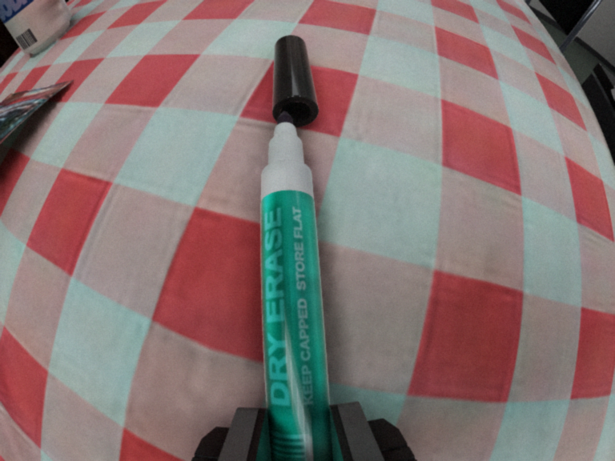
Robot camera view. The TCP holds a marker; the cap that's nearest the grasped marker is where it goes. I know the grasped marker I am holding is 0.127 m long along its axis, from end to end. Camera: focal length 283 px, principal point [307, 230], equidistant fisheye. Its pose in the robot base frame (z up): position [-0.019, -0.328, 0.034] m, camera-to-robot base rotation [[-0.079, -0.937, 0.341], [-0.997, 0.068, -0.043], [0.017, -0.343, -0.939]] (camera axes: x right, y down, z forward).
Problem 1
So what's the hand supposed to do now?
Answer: Swing the marker's back end 3° farther from the camera, pivoting on its leading end. Shift the marker 3.7 mm right. Then slide it straight in.

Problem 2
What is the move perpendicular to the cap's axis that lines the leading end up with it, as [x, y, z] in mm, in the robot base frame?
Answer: [0.0, -3.8, -1.8]

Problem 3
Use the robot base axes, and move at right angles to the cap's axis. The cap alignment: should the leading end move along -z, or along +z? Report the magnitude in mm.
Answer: -z, 1.8 mm

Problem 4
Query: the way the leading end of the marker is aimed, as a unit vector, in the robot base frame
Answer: [1.00, -0.02, -0.04]

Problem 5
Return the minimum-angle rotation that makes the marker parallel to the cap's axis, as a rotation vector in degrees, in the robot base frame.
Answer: [0, -3, 1]

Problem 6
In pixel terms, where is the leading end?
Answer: [284, 112]

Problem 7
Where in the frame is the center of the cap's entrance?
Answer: [295, 113]

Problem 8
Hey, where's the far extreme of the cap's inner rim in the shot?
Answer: [296, 123]

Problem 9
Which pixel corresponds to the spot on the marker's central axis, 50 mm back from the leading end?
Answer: [289, 251]

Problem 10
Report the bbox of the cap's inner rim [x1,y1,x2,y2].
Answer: [280, 102, 311, 123]

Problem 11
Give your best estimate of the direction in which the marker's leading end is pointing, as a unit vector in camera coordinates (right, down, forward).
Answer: [-0.06, -0.92, 0.38]

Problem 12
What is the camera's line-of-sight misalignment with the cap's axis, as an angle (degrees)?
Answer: 46°

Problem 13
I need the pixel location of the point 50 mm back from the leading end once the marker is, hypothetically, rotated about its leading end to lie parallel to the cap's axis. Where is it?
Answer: [292, 253]

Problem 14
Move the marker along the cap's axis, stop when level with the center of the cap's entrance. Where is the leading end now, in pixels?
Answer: [284, 110]

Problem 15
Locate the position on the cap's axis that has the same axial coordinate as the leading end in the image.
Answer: [295, 115]
